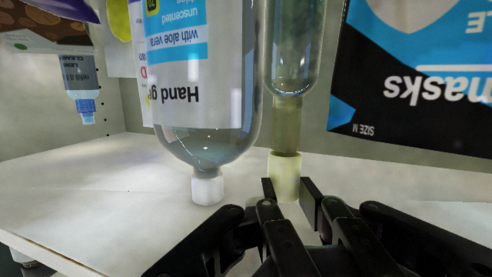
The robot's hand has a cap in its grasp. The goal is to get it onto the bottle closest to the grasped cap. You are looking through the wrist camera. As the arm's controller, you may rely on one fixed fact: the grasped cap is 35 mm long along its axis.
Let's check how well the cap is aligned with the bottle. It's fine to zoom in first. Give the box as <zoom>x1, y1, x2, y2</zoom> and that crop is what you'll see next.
<zoom>240, 120, 340, 220</zoom>
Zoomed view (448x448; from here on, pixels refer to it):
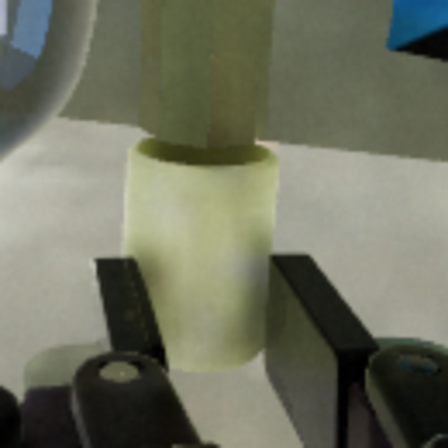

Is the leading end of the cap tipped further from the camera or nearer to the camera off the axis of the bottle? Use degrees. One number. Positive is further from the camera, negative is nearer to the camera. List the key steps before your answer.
Leading end at (202, 149)
30 mm back along its center line: (195, 318)
If it were straight, that would be at (195, 312)
The difference has a component of 5.7 px nearer to the camera
At about 2.72 px/mm, that's 5.7 / 2.72 = 2.1 mm
Its back end leans asin(2.1 / 30) = 4° that way, so its leading end points further from the camera
Final answer: +4

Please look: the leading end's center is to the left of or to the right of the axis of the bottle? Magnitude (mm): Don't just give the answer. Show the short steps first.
Leading end at (202, 149), bottle at (202, 128)
Gap along the axis ≈ 3.5 mm
Pushed straight on, it lands at (203, 129)
Its miss has a component of 1.6 px to the right
Scale that way ≈ 6.12 px/mm
Offset = 1.6 / 6.12 = 0.3 mm
Final answer: Right, 0.3 mm
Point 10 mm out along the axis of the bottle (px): (199, 185)
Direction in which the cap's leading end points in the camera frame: [0.01, -0.98, -0.18]
